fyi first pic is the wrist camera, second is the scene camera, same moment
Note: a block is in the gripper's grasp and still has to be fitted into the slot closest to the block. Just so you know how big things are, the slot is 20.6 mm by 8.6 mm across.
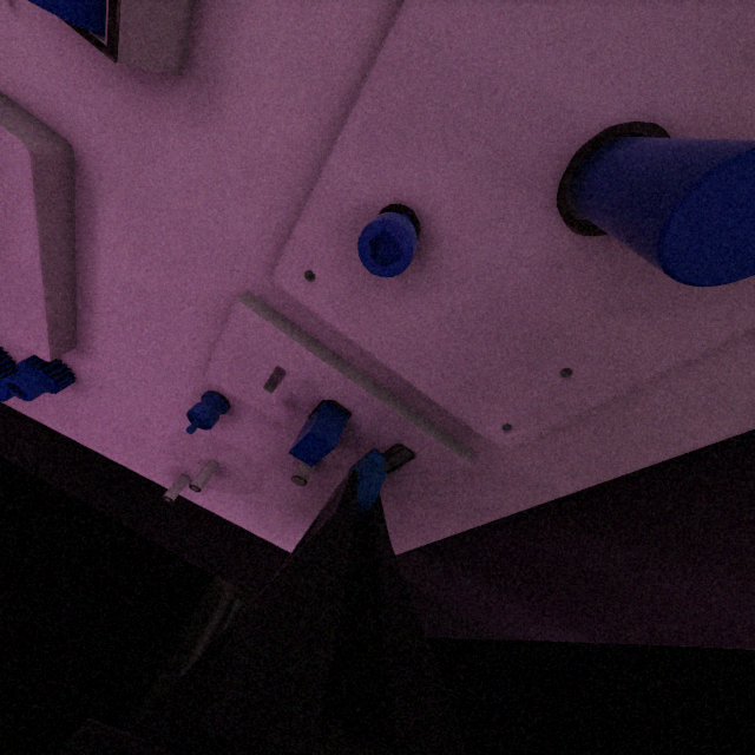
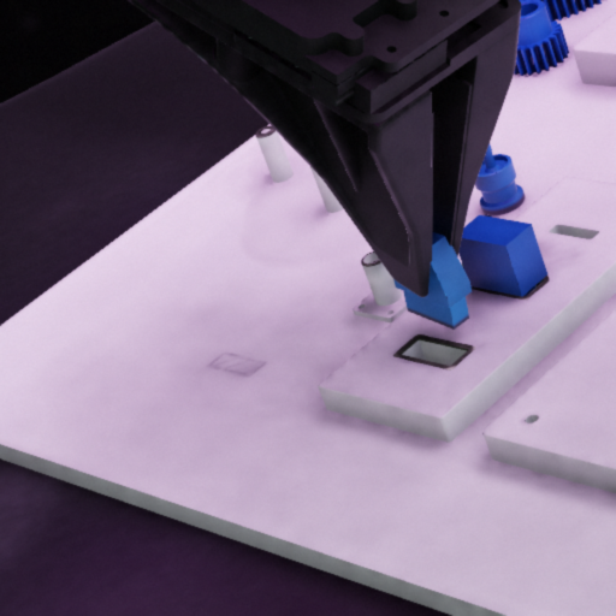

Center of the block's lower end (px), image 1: (367, 461)
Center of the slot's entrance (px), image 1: (393, 459)
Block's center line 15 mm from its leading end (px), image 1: (360, 487)
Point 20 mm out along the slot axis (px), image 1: (384, 497)
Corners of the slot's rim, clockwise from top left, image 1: (373, 463), (399, 445), (414, 455), (387, 472)
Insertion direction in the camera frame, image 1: [0.22, -0.60, 0.77]
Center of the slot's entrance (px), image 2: (433, 351)
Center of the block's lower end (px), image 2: (438, 314)
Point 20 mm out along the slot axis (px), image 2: (412, 293)
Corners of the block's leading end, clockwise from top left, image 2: (407, 311), (422, 299), (469, 318), (454, 329)
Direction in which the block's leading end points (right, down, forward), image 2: [0.20, 0.82, 0.54]
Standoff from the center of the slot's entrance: 5.2 mm
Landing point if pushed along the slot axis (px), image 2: (443, 329)
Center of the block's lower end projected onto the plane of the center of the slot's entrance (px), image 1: (370, 452)

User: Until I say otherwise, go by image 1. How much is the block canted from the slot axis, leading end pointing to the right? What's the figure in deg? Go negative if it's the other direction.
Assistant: -1

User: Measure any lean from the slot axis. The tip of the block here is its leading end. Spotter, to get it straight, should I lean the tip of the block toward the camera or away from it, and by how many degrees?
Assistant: Toward the camera, 8°

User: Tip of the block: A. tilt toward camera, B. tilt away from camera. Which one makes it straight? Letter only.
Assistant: A

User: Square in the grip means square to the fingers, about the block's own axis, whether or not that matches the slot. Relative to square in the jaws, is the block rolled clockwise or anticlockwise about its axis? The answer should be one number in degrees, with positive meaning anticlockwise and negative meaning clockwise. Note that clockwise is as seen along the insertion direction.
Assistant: -1
